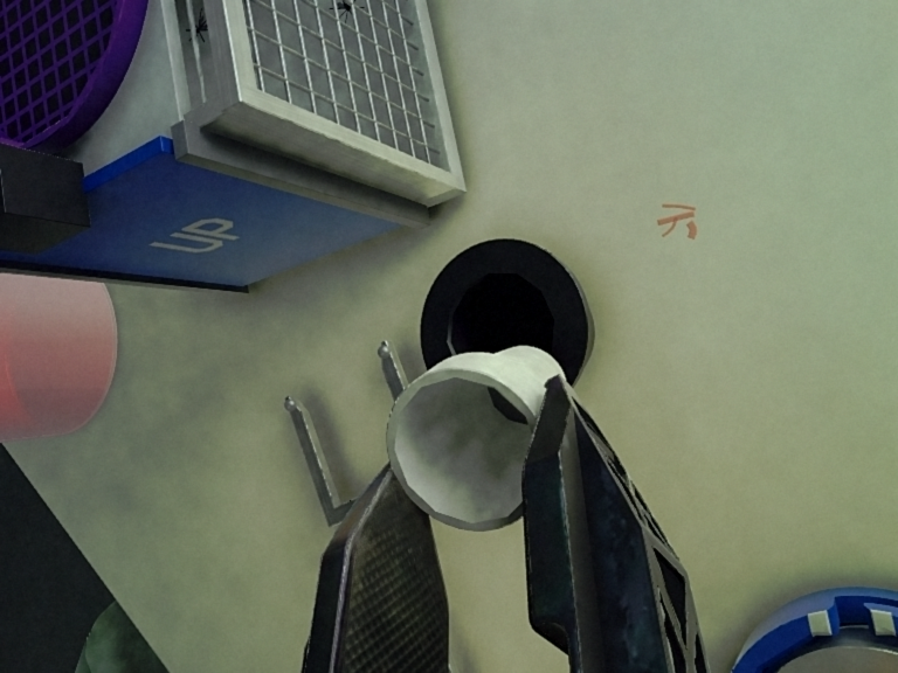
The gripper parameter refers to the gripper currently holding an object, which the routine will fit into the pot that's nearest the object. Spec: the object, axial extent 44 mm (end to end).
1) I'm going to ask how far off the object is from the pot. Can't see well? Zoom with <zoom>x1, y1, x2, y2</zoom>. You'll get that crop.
<zoom>400, 150, 750, 500</zoom>
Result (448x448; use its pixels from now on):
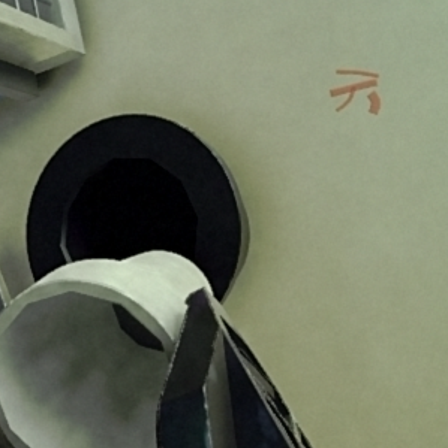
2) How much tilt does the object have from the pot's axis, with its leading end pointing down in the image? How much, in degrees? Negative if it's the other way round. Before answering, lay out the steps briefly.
Leading end at (162, 301)
30 mm back along its center line: (112, 354)
If it were straight, that would be at (87, 308)
The difference has a component of 46.2 px down in the image
At about 6.17 px/mm, that's 46.2 / 6.17 = 7.5 mm
Its rear end leans asin(7.5 / 30) = 14° that way, so its leading end points up in the image
So: -14
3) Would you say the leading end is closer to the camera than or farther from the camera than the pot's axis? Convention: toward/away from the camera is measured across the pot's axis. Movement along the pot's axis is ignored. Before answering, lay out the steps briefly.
Leading end at (162, 301), pot at (126, 232)
Gap along the axis ≈ 13.2 mm
Pushed straight in, it lands at (188, 299)
Its miss has a component of 62.2 px closer to the camera
Scale that way ≈ 4.46 px/mm
Offset = 62.2 / 4.46 = 13.9 mm
So: Closer
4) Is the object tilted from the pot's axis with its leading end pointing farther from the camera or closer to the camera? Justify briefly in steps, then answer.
Leading end at (162, 301)
30 mm back along its center line: (112, 354)
If it were straight, that would be at (87, 308)
The difference has a component of 21.5 px closer to the camera
At about 5.49 px/mm, that's 21.5 / 5.49 = 3.9 mm
Its rear end leans asin(3.9 / 30) = 7° that way, so its leading end points farther from the camera
So: Farther
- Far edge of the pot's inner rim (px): (62, 233)
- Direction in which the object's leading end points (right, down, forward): [0.36, -0.22, 0.90]
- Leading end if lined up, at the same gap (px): (97, 230)
